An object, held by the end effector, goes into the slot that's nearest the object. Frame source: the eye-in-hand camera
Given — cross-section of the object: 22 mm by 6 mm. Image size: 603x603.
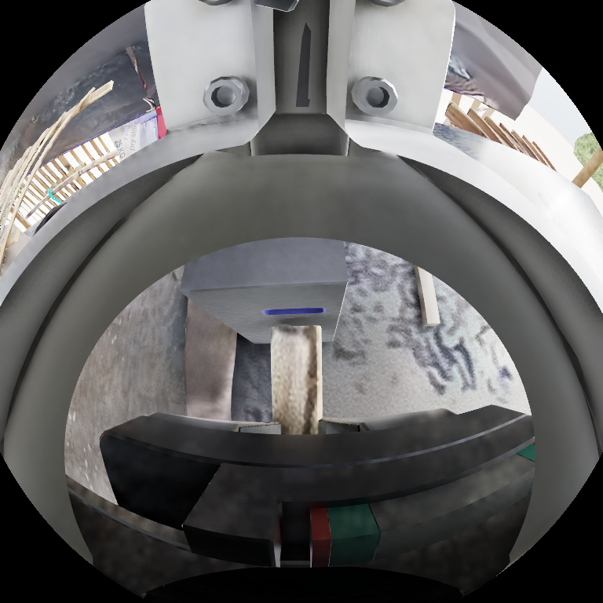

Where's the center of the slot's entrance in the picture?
(293, 311)
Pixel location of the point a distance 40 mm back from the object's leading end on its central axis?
(296, 418)
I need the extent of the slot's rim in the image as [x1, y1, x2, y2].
[263, 307, 323, 314]
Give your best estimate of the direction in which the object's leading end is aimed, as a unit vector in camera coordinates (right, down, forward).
[-0.02, -0.99, 0.14]
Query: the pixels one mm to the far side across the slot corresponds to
0.8
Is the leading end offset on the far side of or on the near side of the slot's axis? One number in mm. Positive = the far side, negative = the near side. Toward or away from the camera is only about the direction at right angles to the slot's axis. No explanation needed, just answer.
8.4
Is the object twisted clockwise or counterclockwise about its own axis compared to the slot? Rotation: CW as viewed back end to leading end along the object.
Counterclockwise
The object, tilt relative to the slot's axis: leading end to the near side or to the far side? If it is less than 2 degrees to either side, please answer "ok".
Near side
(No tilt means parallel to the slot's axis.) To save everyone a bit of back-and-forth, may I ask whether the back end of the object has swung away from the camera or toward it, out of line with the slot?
Away
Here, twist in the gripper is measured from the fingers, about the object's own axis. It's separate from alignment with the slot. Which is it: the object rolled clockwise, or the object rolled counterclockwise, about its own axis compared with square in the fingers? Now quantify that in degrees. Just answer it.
Counterclockwise, 27 degrees
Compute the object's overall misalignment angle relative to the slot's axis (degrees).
13 degrees
